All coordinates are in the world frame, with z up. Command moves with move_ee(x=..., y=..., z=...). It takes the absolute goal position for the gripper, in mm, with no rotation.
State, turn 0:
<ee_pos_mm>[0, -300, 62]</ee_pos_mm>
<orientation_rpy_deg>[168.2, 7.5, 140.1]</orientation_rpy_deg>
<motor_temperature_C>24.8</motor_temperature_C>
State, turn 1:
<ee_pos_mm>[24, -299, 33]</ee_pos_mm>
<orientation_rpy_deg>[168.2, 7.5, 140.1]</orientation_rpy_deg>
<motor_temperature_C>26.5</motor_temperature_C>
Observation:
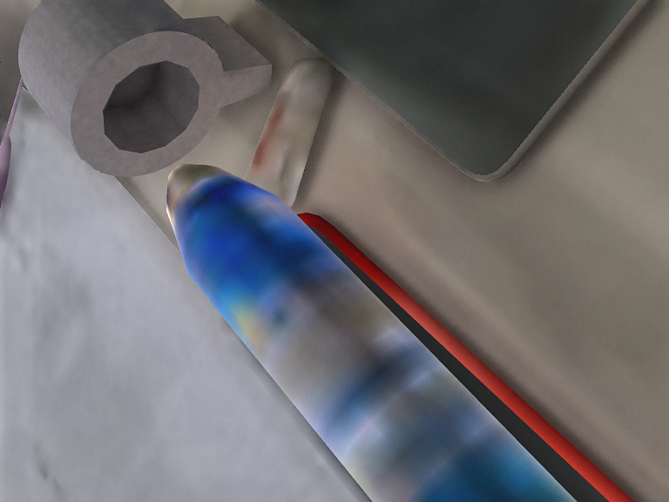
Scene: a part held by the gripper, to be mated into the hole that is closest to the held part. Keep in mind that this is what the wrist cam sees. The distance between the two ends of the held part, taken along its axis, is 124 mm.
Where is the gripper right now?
[24, -299, 33]
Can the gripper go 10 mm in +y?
move_ee(x=24, y=-289, z=33)
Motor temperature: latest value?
26.5 C
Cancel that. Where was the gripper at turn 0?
[0, -300, 62]
